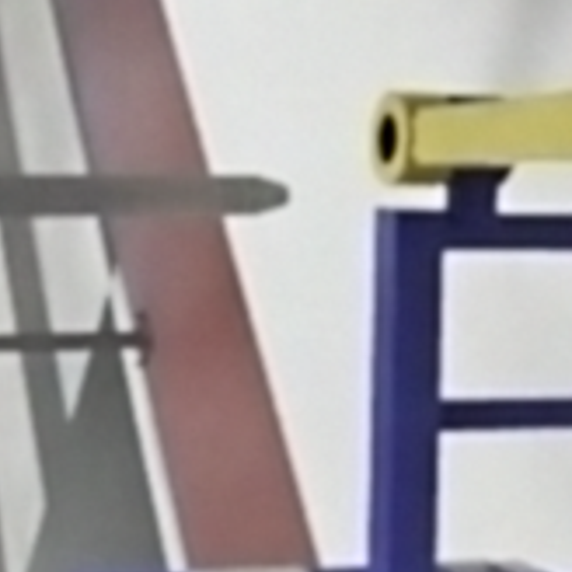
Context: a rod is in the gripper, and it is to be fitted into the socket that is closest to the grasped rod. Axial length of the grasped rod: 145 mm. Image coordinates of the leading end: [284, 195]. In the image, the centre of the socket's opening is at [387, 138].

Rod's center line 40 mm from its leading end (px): [32, 195]
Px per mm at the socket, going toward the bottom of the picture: 6.8
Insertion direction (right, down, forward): [0.97, 0.01, 0.25]
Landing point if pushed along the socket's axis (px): [385, 196]
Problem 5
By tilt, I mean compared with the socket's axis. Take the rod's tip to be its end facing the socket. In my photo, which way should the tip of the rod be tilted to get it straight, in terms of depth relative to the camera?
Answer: Toward the camera
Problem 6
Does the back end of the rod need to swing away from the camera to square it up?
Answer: Yes
